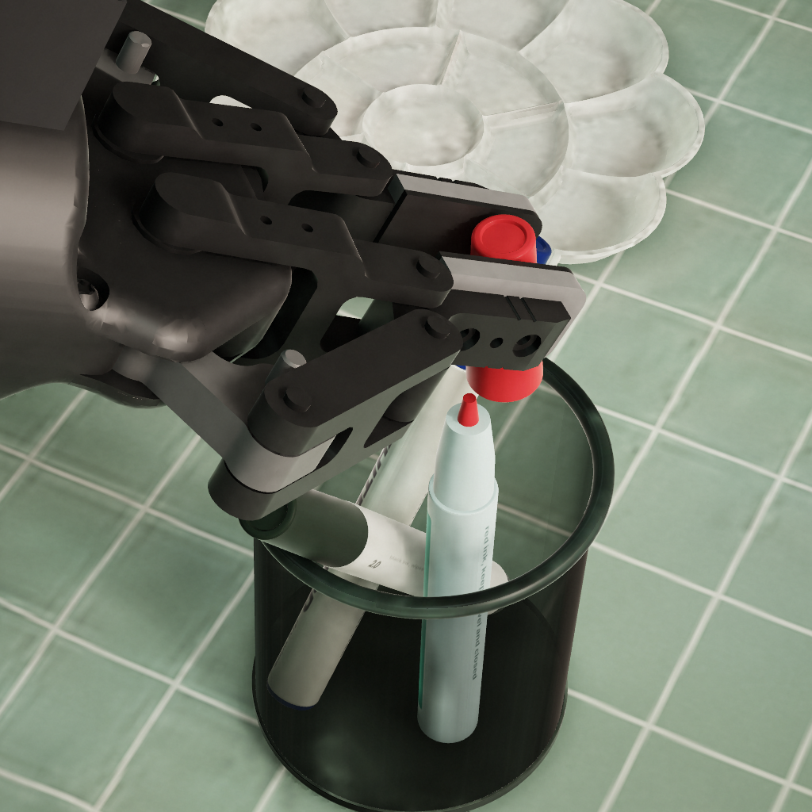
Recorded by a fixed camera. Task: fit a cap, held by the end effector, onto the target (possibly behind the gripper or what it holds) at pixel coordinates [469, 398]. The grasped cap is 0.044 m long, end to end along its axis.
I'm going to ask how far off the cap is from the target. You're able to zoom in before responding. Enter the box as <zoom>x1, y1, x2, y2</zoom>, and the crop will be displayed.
<zoom>440, 300, 570, 430</zoom>
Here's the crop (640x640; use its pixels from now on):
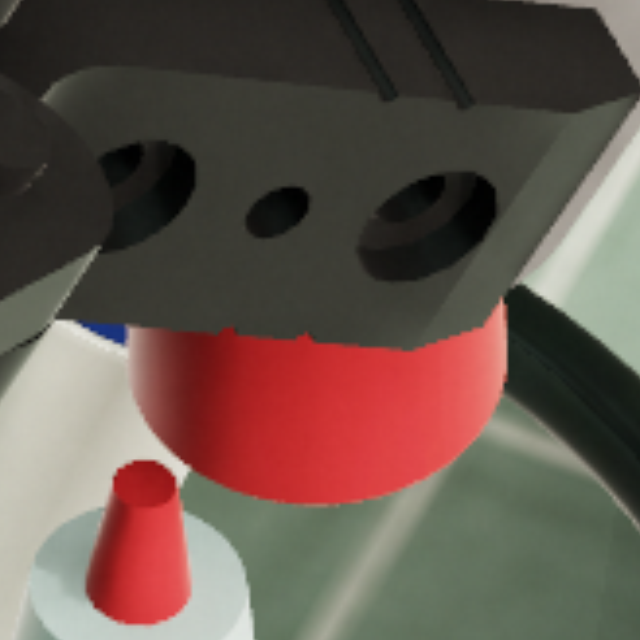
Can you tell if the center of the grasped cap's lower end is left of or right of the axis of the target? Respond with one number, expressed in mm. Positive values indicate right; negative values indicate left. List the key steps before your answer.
Leading end at (316, 361), target at (144, 484)
Gap along the axis ≈ 5.1 mm
Pushed straight on, it lands at (310, 436)
Its miss has a component of 161.1 px right
Scale that way ≈ 22.02 px/mm
Offset = 161.1 / 22.02 = 7.3 mm
Final answer: +7.3
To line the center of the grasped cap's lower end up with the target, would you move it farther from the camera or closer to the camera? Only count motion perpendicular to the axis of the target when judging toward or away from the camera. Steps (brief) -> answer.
Leading end at (316, 361), target at (144, 484)
Gap along the axis ≈ 5.1 mm
Pushed straight on, it lands at (310, 436)
Its miss has a component of 60.9 px farther from the camera
Scale that way ≈ 16.41 px/mm
Offset = 60.9 / 16.41 = 3.7 mm
Final answer: Closer
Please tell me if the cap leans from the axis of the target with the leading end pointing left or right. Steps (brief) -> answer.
Leading end at (316, 361)
10 mm back along its center line: (315, 216)
If it were straight, that would be at (329, 211)
The difference has a component of 13.6 px left
At about 22.46 px/mm, that's 13.6 / 22.46 = 0.6 mm
Its tail end leans asin(0.6 / 10) = 3° that way, so its leading end points right
Final answer: Right
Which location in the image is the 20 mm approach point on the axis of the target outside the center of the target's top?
(165, 183)
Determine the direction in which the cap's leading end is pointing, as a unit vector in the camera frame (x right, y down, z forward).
[0.04, 0.64, 0.77]
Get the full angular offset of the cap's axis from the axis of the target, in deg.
4
